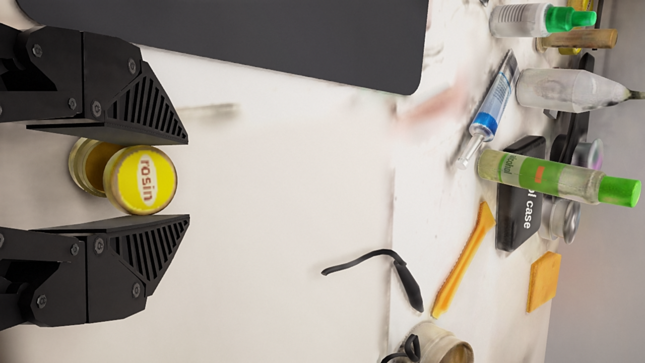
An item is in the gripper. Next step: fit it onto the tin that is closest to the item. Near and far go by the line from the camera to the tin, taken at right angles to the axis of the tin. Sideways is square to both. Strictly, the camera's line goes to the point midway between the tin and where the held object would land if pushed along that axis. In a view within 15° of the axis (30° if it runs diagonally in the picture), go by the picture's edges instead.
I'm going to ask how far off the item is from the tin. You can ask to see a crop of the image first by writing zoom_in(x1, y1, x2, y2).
zoom_in(40, 100, 210, 270)
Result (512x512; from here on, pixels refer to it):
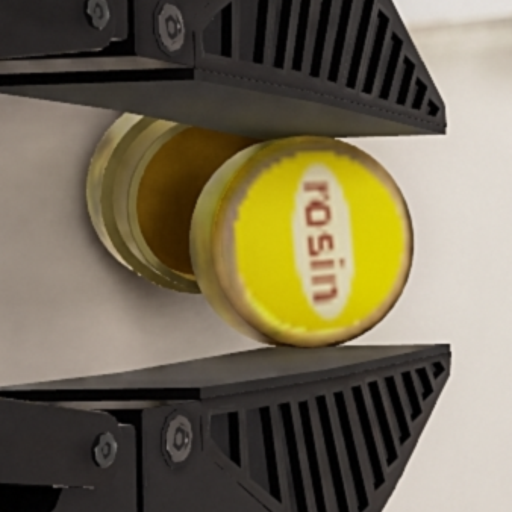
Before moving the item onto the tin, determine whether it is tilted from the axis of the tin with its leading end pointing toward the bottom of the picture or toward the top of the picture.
Down
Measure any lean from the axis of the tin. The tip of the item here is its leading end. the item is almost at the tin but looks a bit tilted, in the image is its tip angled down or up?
its tip is angled down.
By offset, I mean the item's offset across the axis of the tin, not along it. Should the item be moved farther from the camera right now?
No
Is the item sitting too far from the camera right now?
Yes
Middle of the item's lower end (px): (295, 242)
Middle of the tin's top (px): (225, 202)
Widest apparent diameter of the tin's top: 190 px
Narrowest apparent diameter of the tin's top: 177 px
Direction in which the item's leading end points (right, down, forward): [-0.73, 0.02, 0.68]
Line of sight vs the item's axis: 26°
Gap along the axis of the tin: 10.8 mm
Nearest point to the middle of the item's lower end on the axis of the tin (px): (253, 215)
